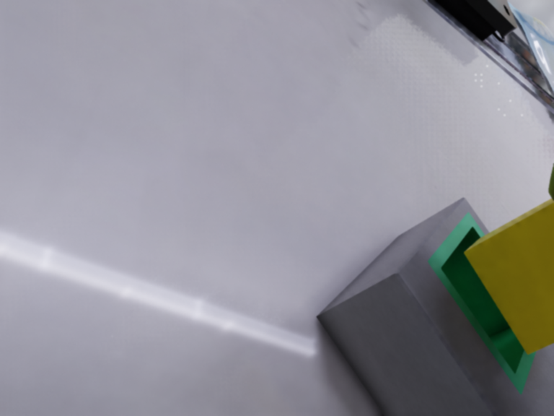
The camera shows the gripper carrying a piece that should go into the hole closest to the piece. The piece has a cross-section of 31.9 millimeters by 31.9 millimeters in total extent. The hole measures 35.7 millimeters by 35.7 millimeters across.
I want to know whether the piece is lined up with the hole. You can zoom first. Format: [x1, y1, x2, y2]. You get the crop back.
[294, 156, 554, 416]
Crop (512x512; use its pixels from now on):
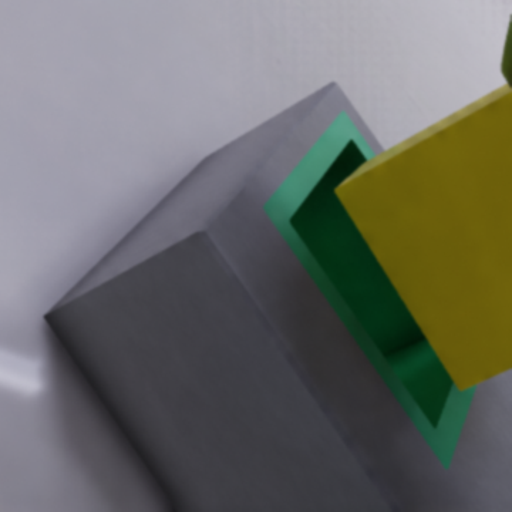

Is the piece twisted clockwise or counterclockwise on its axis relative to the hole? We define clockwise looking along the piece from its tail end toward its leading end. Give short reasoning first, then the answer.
Across its leading end, its midline runs from (349, 175) to (467, 361)
Matched to the hole, that would run from (348, 178) to (467, 356)
So it's rolled about 8° clockwise
Final answer: clockwise

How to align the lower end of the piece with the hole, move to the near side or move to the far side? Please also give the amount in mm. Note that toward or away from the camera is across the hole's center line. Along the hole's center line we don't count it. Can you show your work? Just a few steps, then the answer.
Leading end at (407, 266), hole at (390, 272)
Gap along the axis ≈ 3.7 mm
Pushed straight in, it lands at (386, 276)
Its miss has a component of 5.1 px to the near side
Scale that way ≈ 2.74 px/mm
Offset = 5.1 / 2.74 = 1.9 mm
Final answer: far side, 1.9 mm

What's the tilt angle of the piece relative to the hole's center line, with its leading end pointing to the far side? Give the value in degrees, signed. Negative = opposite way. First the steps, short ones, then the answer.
Leading end at (407, 266)
10 mm back along its center line: (469, 235)
If it were straight, that would be at (466, 239)
The difference has a component of 5.2 px to the far side
At about 2.48 px/mm, that's 5.2 / 2.48 = 2.1 mm
Its tail end leans asin(2.1 / 10) = 12° that way, so its leading end points to the near side
Final answer: -12

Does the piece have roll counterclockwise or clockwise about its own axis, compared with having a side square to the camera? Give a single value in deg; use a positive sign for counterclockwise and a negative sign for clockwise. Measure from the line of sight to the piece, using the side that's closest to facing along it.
+7

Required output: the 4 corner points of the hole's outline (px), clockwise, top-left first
(351, 138), (477, 316), (435, 430), (288, 220)
